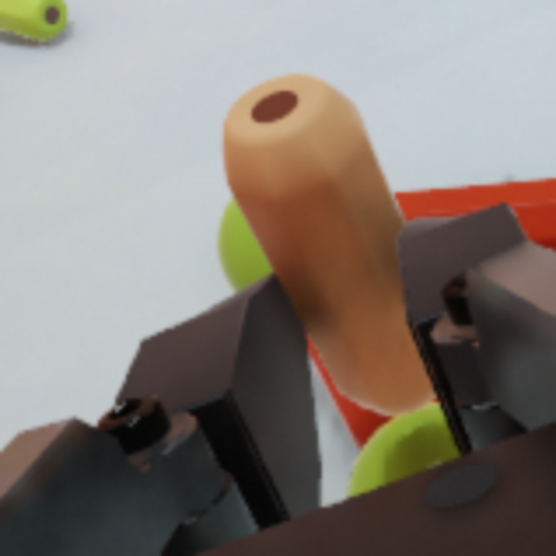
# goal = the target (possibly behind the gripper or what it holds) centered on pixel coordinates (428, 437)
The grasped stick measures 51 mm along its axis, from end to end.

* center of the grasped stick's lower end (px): x=406, y=382
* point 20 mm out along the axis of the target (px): x=399, y=346
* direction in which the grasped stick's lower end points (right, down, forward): [0.29, 0.67, 0.68]
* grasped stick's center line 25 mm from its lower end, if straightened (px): x=364, y=252
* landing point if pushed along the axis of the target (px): x=428, y=451
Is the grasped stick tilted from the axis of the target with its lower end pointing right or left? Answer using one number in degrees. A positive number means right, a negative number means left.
5
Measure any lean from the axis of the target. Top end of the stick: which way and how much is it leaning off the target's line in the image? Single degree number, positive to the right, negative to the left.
-5°
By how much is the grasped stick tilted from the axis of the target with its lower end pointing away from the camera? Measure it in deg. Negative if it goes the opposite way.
1
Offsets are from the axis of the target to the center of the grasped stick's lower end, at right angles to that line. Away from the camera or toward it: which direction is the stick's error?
Toward the camera.
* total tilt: 6°
